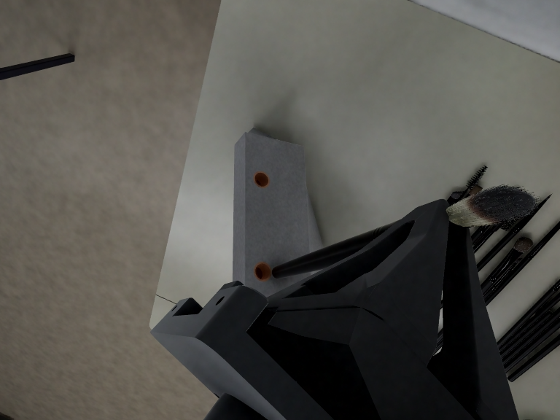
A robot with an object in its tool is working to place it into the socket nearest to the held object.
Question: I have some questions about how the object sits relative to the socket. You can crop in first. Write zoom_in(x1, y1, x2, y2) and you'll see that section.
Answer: zoom_in(220, 220, 320, 320)
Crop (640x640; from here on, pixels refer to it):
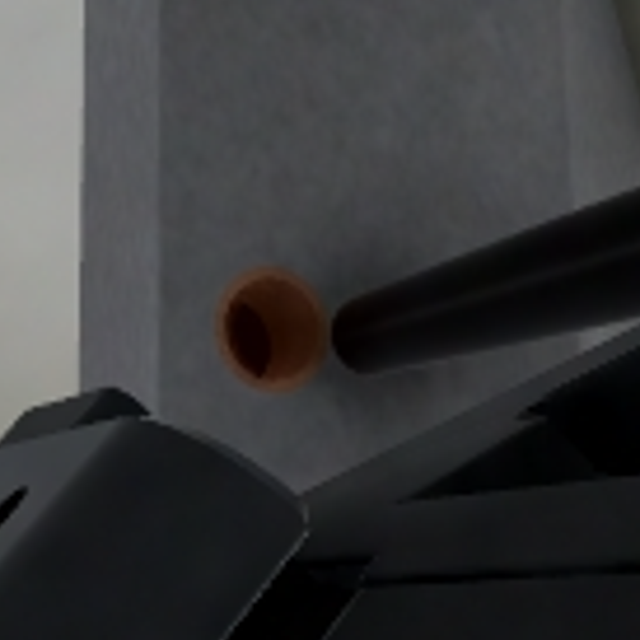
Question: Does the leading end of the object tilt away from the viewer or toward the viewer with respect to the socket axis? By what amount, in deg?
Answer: away, 1°
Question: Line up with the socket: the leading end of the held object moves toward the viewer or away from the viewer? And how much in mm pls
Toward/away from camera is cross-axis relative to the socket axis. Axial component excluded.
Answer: toward, 9.8 mm
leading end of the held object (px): (362, 337)
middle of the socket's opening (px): (272, 328)
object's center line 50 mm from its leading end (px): (594, 266)
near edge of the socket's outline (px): (228, 344)
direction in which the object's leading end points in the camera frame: [-0.45, 0.28, 0.84]
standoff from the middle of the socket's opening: 1.5 mm
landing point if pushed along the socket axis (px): (356, 339)
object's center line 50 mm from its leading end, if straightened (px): (601, 255)
